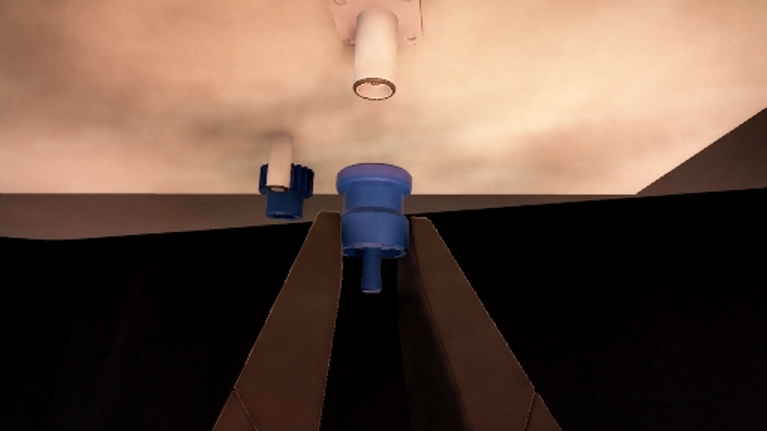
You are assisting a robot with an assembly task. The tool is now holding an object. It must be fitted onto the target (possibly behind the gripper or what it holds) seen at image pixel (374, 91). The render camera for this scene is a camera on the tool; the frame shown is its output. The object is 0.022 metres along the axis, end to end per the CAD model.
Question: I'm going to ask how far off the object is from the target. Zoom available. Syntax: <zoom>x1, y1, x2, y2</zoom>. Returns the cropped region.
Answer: <zoom>210, 0, 590, 380</zoom>
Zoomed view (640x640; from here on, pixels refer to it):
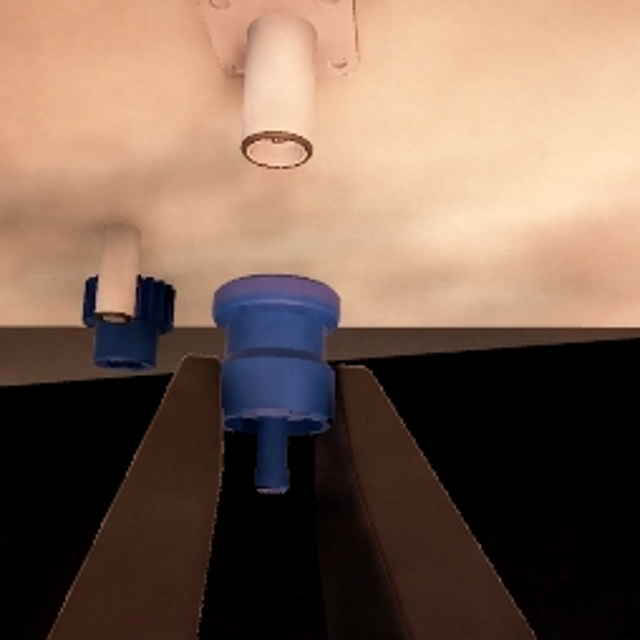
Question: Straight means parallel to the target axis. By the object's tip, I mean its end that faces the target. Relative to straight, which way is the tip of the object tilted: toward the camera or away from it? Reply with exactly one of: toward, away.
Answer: away
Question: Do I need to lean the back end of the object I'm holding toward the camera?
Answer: No.
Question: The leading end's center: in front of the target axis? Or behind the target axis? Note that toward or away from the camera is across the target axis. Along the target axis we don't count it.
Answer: Behind
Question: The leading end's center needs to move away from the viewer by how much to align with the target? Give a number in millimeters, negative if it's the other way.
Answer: -1.7
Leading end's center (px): (277, 296)
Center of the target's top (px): (276, 153)
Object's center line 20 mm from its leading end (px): (271, 473)
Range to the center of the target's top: 9.4 cm
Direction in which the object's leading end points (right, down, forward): [0.02, -0.96, 0.27]
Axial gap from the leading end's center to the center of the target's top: 16.7 mm
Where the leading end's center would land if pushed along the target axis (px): (282, 160)
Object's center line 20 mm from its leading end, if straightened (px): (269, 475)
